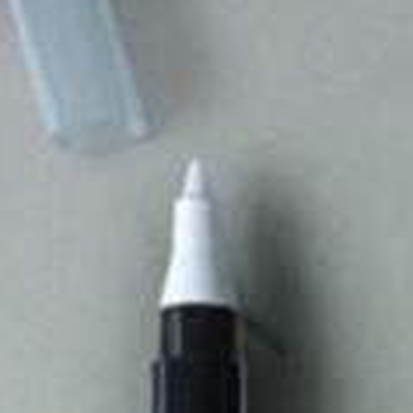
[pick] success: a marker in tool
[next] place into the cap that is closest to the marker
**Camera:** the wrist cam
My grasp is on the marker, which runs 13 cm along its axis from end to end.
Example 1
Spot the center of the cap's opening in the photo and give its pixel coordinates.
(99, 135)
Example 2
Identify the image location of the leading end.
(197, 159)
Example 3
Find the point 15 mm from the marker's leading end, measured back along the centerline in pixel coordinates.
(198, 288)
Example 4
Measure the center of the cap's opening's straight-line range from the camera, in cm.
11.0 cm
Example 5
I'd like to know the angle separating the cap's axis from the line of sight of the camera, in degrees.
68°
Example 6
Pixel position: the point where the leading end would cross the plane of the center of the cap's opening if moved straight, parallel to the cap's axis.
(182, 107)
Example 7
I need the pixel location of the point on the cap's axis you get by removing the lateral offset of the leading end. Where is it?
(113, 185)
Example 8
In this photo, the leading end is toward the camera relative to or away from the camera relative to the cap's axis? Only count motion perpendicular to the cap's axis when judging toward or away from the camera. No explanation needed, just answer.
Toward
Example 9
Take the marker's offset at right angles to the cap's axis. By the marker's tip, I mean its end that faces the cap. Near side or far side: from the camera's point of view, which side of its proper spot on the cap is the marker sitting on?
Near side
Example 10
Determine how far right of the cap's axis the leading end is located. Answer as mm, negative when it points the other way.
+10
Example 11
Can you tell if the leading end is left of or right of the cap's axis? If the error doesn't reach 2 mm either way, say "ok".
Right
